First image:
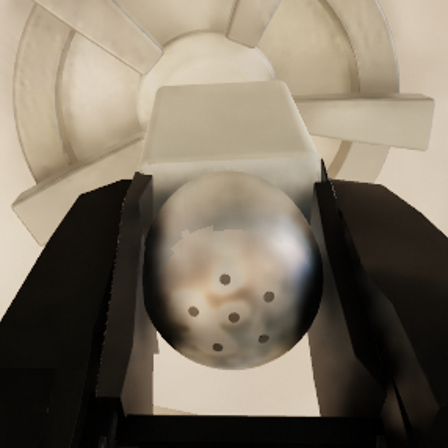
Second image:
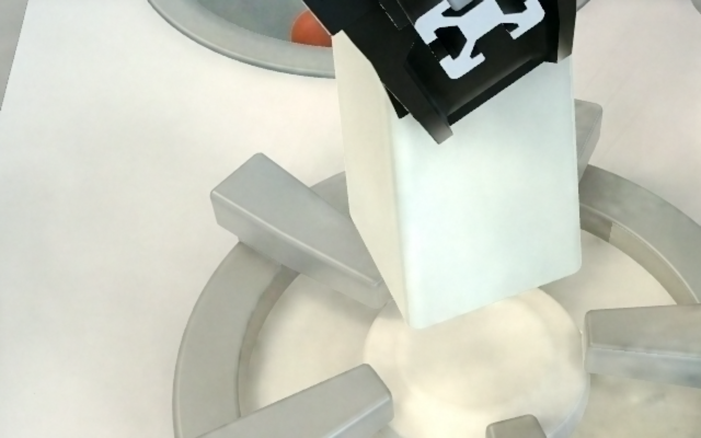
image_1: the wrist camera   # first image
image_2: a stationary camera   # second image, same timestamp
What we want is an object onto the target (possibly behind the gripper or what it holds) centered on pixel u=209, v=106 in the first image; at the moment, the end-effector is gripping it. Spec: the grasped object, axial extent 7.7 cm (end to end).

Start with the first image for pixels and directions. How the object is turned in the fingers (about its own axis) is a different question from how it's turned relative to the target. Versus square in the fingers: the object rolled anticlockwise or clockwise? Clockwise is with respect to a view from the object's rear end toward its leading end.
anticlockwise
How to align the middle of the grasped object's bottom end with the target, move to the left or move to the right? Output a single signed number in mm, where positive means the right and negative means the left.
-1
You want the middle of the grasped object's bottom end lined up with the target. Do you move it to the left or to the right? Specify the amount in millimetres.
1 mm left
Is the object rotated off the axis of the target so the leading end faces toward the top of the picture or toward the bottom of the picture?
up
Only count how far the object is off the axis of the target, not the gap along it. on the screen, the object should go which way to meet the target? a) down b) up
b
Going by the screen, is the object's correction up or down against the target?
The correction is up on the screen.
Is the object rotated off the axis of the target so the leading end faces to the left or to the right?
right
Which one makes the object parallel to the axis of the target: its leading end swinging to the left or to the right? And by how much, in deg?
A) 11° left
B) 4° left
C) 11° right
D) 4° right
B
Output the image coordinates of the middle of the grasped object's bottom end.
(223, 145)
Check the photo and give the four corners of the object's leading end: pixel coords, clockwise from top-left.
(155, 85), (287, 79), (289, 203), (163, 208)
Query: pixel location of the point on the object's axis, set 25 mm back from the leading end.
(226, 178)
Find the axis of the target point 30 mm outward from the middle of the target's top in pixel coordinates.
(217, 126)
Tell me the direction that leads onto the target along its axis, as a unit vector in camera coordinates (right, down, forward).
[-0.04, -0.20, 0.98]
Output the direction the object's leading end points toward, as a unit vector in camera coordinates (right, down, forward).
[0.02, -0.22, 0.97]
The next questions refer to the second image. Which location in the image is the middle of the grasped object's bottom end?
(461, 239)
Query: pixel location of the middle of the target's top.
(474, 348)
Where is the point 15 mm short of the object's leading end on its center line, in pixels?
(457, 181)
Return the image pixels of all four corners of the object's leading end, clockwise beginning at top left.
(346, 210), (505, 155), (586, 270), (411, 334)
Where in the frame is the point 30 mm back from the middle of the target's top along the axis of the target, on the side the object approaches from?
(474, 259)
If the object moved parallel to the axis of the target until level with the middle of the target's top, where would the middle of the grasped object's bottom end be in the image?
(462, 356)
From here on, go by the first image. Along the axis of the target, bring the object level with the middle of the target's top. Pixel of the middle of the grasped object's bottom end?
(213, 115)
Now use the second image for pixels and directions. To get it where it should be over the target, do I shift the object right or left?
right
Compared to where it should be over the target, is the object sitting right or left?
left
